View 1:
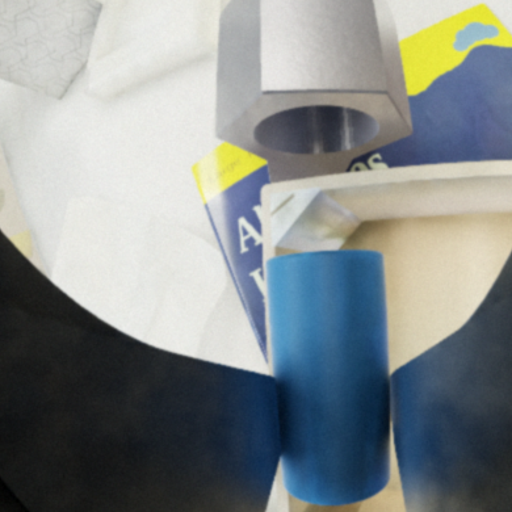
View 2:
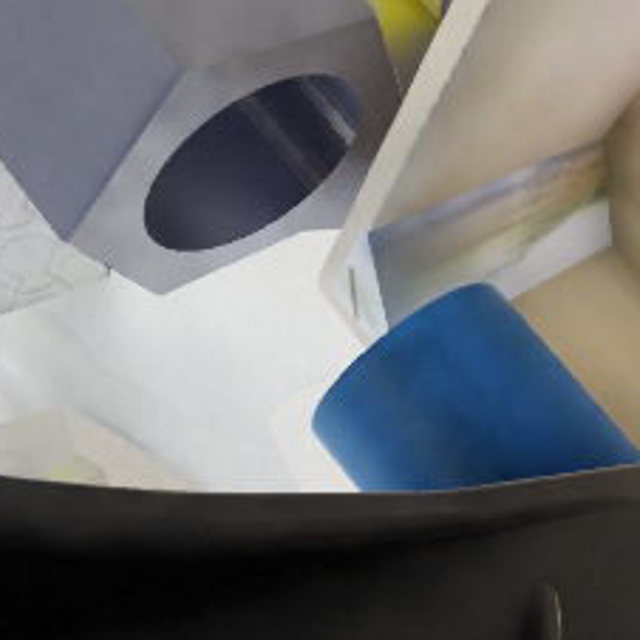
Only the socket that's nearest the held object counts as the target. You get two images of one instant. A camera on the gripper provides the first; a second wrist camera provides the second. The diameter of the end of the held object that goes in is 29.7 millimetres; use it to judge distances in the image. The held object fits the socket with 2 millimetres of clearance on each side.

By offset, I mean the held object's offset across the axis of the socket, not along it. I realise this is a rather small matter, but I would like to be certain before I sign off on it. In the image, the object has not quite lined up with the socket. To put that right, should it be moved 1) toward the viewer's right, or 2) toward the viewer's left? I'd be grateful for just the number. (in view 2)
1
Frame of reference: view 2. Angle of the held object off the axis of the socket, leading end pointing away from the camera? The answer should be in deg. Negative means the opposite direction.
1
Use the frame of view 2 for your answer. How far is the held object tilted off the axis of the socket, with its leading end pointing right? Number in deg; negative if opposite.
0
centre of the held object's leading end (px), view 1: (324, 255)
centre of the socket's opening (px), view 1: (316, 133)
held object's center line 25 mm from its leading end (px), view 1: (330, 355)
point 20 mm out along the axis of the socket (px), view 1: (321, 204)
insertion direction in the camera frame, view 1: [-0.05, -1.00, -0.02]
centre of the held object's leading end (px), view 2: (403, 355)
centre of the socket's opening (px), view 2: (259, 167)
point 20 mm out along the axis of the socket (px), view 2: (349, 277)
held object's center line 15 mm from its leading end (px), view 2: (477, 444)
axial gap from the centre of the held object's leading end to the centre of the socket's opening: 33.3 mm
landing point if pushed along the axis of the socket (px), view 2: (249, 167)
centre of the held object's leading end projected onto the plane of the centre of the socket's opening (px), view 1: (317, 130)
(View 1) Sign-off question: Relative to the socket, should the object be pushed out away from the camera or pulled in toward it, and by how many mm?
Out away from the camera, 1.9 mm
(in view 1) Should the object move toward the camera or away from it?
away
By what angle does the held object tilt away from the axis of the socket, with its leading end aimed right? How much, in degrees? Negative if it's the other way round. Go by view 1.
-1
